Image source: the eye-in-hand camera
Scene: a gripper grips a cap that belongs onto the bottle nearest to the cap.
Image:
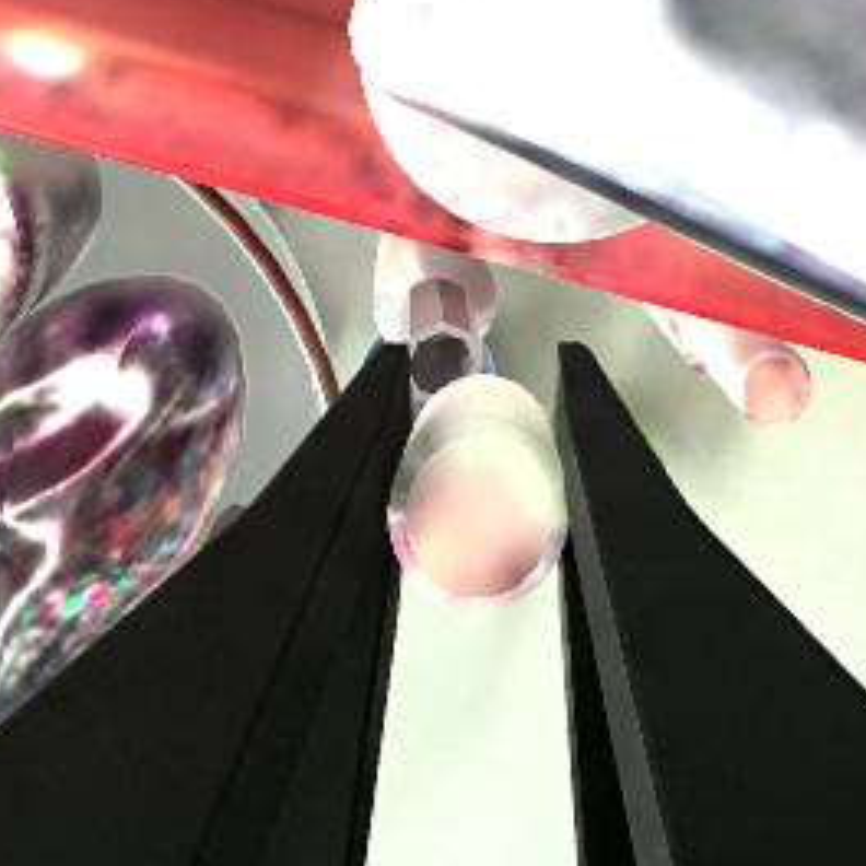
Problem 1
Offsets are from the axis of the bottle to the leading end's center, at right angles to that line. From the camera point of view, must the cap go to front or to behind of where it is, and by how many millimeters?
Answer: To behind, 2 mm
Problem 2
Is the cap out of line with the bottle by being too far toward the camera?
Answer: Yes
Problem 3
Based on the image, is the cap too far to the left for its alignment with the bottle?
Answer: No
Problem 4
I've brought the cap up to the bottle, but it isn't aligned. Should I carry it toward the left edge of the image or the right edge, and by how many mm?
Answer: The left edge, 4 mm
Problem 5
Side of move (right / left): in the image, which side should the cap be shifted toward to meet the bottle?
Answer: Left
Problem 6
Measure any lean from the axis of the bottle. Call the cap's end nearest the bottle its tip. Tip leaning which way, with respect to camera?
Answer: Away from the camera.
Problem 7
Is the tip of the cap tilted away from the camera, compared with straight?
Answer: Yes
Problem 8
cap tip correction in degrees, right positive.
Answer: -3
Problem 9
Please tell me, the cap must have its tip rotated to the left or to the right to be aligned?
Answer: To the left.
